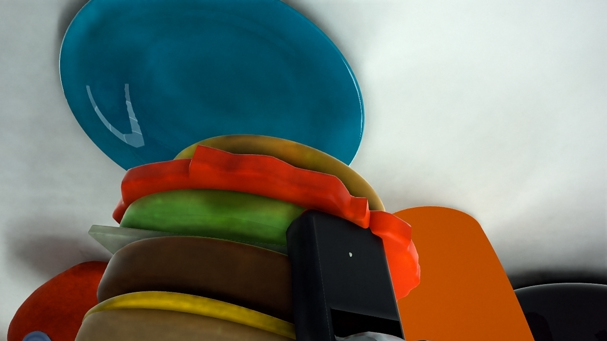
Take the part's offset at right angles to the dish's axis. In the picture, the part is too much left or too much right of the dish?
Too much right

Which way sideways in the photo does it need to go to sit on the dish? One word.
left

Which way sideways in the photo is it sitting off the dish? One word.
right

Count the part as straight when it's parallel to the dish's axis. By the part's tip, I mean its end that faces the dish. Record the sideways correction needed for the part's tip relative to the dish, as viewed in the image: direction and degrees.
Left, 5°

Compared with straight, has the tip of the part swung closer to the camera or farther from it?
closer

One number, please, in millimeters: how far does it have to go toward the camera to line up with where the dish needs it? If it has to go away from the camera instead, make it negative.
-7 mm

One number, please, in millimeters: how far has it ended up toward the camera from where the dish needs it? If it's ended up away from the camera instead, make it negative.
+7 mm
